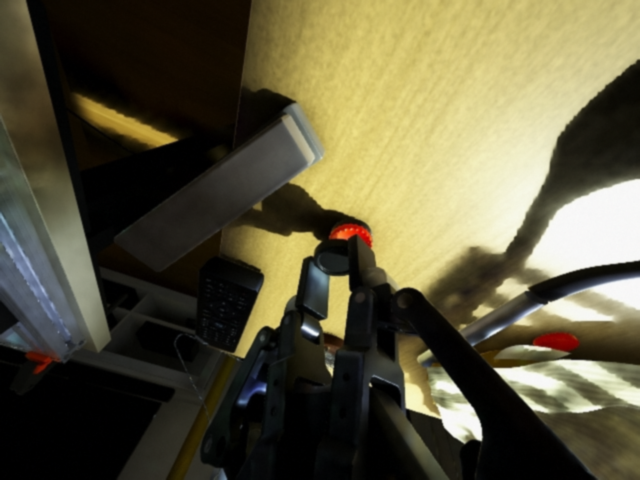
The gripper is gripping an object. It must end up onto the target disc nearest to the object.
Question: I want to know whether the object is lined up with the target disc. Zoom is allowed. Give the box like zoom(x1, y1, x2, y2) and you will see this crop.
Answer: zoom(280, 200, 400, 320)
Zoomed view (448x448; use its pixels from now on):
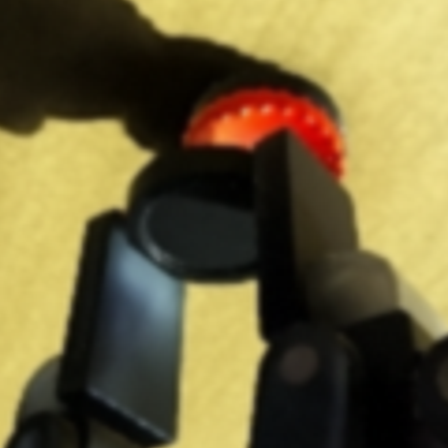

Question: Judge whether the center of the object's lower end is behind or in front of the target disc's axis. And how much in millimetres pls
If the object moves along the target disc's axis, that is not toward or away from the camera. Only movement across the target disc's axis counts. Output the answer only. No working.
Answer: in front, 3.0 mm

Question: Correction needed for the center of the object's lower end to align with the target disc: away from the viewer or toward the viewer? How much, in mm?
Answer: away, 3.0 mm

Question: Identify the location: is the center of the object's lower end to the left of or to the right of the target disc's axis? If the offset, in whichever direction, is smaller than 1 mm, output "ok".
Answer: left

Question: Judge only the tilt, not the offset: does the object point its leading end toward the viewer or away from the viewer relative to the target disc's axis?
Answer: toward

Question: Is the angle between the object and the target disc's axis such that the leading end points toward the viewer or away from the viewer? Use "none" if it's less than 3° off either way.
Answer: toward

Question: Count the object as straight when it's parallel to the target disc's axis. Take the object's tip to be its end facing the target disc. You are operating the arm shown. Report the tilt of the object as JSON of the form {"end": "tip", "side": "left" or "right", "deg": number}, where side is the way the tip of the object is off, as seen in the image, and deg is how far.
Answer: {"end": "tip", "side": "left", "deg": 3.5}

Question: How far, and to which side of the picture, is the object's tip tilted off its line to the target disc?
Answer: 3.5° to the left
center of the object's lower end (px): x=214, y=204
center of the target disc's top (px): x=260, y=172
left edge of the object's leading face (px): x=126, y=203
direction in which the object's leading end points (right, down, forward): [0.07, -0.71, 0.70]
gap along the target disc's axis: 13.5 mm
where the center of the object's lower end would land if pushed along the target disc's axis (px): x=219, y=158
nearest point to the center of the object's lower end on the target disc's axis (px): x=259, y=220
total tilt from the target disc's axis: 8.5°
